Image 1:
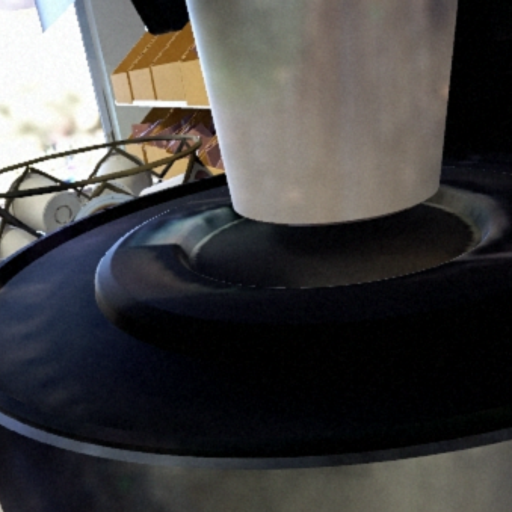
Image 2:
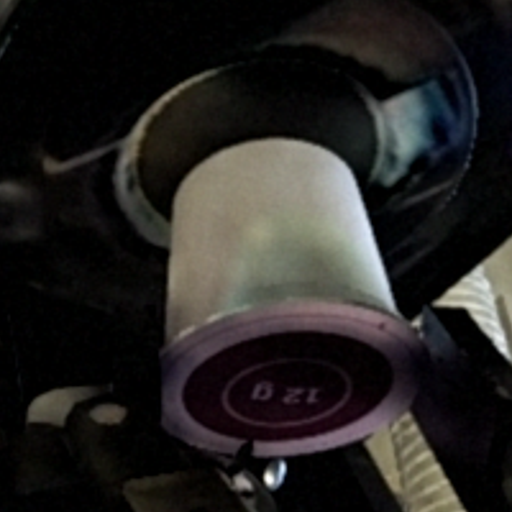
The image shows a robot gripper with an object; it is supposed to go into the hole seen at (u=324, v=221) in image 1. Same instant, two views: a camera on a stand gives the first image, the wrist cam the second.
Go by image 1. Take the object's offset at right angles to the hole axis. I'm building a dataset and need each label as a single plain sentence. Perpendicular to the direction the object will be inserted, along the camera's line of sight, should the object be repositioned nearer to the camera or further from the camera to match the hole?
It should be repositioned nearer to the camera.
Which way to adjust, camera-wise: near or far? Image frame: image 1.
Near.
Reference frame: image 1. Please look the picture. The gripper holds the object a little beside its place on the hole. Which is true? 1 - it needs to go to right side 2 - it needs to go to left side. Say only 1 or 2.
2
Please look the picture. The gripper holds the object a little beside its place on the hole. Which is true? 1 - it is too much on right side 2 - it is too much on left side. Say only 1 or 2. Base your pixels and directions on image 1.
1
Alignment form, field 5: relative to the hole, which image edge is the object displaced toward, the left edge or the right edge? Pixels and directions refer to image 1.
Right edge
